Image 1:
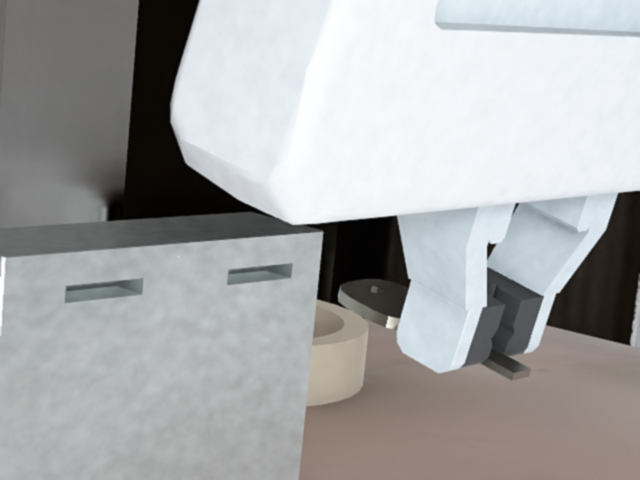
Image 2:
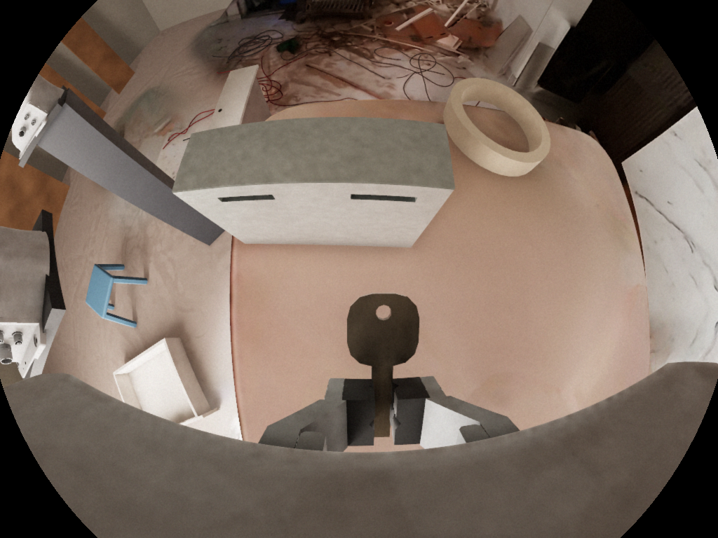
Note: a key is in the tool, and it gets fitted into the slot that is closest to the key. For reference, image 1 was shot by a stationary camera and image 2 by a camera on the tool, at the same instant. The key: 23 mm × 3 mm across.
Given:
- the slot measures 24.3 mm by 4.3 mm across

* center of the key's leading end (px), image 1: [355, 285]
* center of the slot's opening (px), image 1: [260, 274]
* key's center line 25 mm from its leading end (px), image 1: [429, 325]
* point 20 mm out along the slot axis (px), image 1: [313, 289]
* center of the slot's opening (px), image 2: [383, 197]
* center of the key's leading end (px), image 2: [383, 293]
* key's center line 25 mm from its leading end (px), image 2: [382, 367]
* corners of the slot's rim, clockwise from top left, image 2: [350, 194], [417, 197], [415, 202], [350, 199]
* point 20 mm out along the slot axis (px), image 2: [383, 250]
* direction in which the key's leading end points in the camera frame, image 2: [0.00, -1.00, -0.01]
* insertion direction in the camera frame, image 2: [0.03, -0.98, 0.18]
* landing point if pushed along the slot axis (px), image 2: [384, 192]
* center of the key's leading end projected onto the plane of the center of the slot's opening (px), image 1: [261, 258]
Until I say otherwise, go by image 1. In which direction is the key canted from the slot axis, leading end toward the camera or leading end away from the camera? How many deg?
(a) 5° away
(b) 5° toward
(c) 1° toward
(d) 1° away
b
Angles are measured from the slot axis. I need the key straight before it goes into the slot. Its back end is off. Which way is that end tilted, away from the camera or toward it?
Away from the camera.
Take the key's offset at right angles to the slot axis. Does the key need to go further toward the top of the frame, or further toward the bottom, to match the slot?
Further toward the bottom
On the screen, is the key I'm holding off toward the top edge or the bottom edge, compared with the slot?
top
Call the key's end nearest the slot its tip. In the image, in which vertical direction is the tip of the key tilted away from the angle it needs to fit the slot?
Up
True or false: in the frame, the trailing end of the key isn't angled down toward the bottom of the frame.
False
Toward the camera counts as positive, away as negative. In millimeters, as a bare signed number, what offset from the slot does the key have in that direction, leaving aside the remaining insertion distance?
1.4
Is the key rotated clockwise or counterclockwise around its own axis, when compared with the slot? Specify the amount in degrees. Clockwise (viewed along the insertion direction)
1° counterclockwise
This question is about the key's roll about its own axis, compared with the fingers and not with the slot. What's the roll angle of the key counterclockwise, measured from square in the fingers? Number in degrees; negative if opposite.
0
